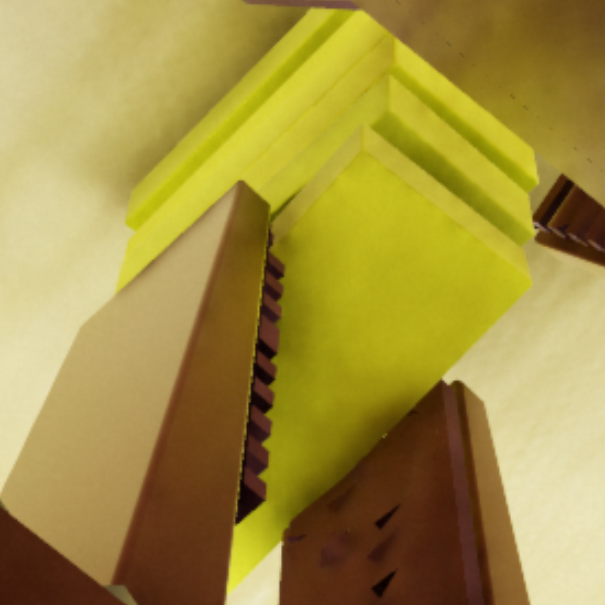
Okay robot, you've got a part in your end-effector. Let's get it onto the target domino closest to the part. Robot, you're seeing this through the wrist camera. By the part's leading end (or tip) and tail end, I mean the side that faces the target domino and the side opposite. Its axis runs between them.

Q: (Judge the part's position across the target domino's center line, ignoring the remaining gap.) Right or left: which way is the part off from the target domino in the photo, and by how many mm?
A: Left, 0.8 mm

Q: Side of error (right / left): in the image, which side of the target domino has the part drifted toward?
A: Left

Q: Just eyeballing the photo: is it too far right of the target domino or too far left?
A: It's too far left.

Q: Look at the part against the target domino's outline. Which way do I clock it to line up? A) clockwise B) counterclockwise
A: A

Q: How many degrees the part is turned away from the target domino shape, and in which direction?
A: 4° counterclockwise

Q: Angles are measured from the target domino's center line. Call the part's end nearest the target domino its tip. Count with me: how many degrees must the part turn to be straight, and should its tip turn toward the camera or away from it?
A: 10 degrees, toward the camera.

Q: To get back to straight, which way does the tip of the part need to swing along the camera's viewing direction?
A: Toward the camera

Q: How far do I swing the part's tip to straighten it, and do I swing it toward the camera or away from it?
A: 10°, toward the camera
